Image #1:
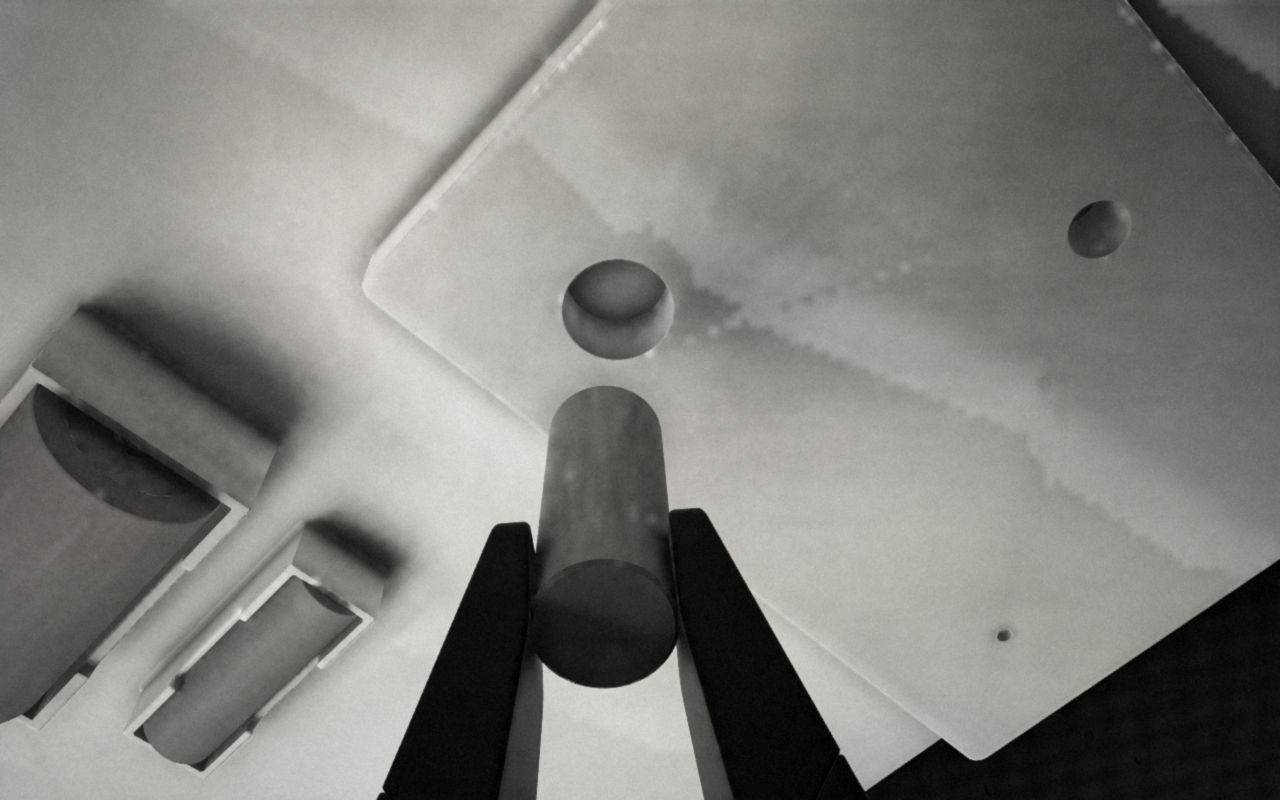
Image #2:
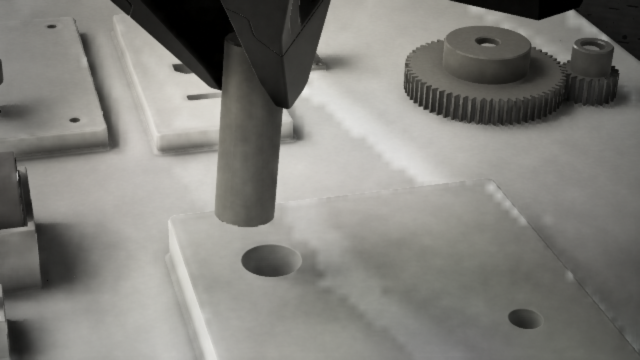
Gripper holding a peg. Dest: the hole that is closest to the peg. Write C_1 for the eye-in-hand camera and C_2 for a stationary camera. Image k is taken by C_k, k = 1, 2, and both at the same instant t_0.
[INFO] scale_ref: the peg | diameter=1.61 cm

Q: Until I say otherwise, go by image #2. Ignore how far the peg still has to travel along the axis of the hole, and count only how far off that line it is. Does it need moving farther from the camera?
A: Yes.

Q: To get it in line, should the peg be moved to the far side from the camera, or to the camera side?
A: To the far side from the camera, 8 mm.

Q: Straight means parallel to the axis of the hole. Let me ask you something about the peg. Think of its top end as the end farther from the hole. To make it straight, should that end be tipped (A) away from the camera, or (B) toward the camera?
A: B

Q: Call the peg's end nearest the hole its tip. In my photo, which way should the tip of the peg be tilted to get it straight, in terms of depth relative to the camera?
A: Away from the camera

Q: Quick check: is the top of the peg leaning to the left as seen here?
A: No.

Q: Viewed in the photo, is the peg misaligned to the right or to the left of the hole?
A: Left

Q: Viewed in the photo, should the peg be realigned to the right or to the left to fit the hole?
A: Right
